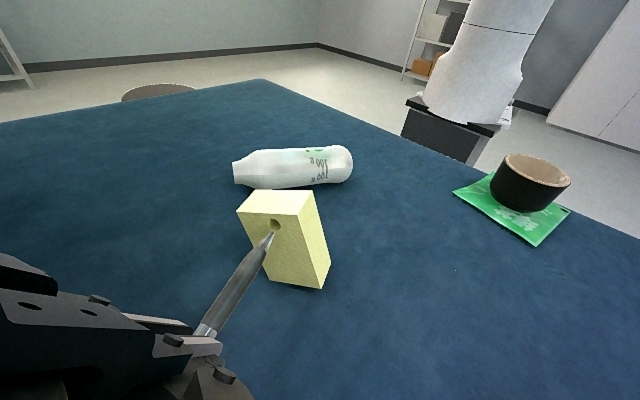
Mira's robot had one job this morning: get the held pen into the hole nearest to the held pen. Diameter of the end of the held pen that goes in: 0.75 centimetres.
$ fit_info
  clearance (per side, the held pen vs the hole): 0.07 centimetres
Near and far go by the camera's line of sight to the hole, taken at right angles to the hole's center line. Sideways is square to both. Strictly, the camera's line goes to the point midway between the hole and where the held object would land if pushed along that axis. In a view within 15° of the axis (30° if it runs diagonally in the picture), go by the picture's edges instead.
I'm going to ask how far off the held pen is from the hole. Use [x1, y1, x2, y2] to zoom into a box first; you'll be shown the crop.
[240, 180, 340, 280]
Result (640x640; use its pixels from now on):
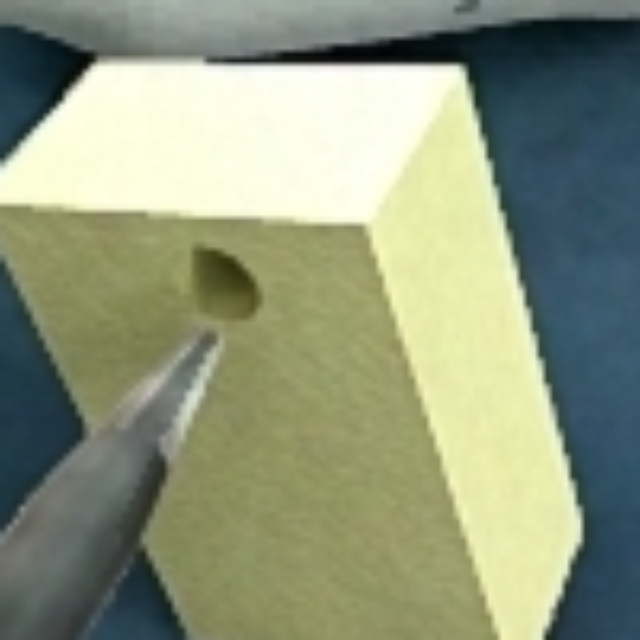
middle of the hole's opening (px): [214, 284]
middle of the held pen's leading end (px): [208, 337]
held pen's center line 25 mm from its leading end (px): [52, 572]
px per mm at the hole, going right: 11.3
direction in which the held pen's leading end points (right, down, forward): [0.37, -0.66, 0.66]
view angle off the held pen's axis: 60.6°
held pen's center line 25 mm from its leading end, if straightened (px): [61, 558]
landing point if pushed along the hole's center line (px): [222, 316]
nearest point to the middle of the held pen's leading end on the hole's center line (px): [200, 304]

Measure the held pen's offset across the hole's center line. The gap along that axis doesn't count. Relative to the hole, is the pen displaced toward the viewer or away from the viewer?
Away from the viewer

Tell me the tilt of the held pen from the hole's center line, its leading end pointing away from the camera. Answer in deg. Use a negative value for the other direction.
-7.1

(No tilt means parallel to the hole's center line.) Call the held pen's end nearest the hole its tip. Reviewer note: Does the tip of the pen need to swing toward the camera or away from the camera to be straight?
The tip needs to swing 7.1° away from the camera.
